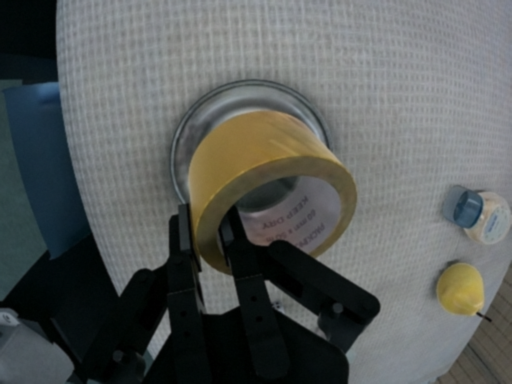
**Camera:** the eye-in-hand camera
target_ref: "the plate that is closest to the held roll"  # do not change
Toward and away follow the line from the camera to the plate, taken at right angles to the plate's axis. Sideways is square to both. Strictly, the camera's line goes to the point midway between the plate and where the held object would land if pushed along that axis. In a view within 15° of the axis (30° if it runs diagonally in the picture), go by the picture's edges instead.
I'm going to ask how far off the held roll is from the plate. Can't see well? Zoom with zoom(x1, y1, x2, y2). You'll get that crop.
zoom(140, 10, 410, 280)
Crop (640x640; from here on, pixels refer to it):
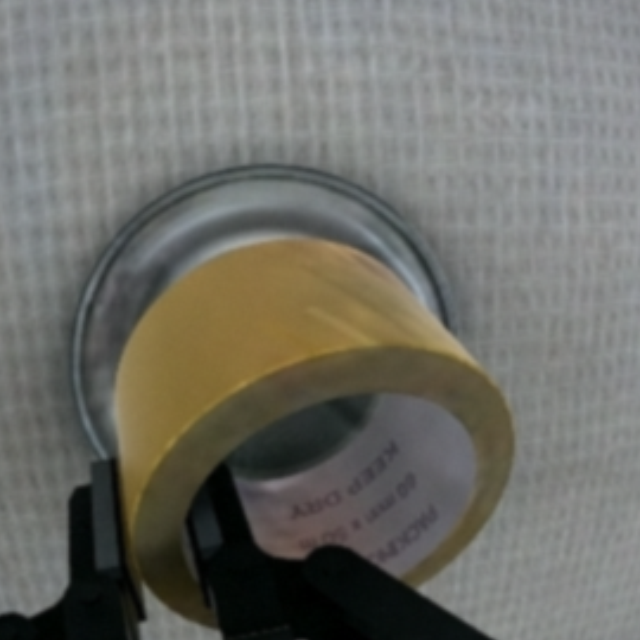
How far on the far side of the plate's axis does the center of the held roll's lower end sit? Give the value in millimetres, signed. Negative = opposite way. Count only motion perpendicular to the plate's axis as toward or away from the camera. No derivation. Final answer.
-1.2
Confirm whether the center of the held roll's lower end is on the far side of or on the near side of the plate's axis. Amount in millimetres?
near side, 1.2 mm
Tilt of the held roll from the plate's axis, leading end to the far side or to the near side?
near side
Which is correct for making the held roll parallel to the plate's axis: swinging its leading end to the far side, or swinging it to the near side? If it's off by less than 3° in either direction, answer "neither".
far side
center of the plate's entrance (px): (271, 369)
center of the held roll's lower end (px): (278, 390)
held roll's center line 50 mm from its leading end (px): (331, 510)
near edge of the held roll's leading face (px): (218, 254)
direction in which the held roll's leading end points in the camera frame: [-0.26, -0.62, 0.74]
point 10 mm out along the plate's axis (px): (274, 377)
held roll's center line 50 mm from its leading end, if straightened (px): (305, 453)
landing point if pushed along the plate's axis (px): (268, 367)
